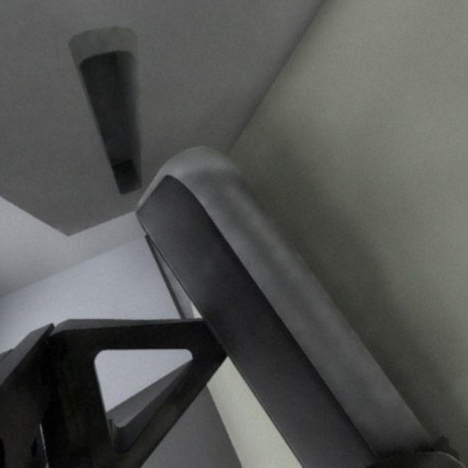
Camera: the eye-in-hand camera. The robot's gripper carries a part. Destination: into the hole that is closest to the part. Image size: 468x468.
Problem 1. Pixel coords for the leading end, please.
(153, 185)
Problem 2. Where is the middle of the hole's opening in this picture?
(124, 152)
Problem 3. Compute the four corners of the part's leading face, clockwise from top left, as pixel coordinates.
(161, 159), (199, 137), (150, 196), (131, 208)
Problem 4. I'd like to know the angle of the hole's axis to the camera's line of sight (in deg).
59
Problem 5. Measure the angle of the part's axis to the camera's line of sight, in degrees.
84
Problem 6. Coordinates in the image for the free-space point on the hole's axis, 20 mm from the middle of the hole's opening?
(145, 203)
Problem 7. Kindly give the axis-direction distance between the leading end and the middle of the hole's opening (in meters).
0.0150
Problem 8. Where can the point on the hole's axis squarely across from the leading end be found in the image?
(140, 189)
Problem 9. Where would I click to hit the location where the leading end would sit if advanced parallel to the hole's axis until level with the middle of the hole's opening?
(137, 149)
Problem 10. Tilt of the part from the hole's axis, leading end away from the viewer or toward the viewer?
Toward
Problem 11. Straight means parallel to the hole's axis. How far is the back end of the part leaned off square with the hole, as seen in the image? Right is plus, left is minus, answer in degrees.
11°
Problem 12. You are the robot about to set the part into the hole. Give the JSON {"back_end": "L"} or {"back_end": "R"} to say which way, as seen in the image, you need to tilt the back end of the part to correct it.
{"back_end": "L"}
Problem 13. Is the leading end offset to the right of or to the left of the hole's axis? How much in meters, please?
0.0046 m right
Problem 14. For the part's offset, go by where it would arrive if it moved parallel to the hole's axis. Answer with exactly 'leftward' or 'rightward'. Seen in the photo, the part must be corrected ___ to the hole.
leftward
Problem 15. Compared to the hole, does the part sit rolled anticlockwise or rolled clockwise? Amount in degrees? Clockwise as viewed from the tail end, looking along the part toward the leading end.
4° clockwise
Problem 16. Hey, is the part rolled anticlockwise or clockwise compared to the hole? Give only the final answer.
Clockwise
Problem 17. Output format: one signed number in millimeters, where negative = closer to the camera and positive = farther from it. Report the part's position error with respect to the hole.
1.6
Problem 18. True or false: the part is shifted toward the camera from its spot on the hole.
False
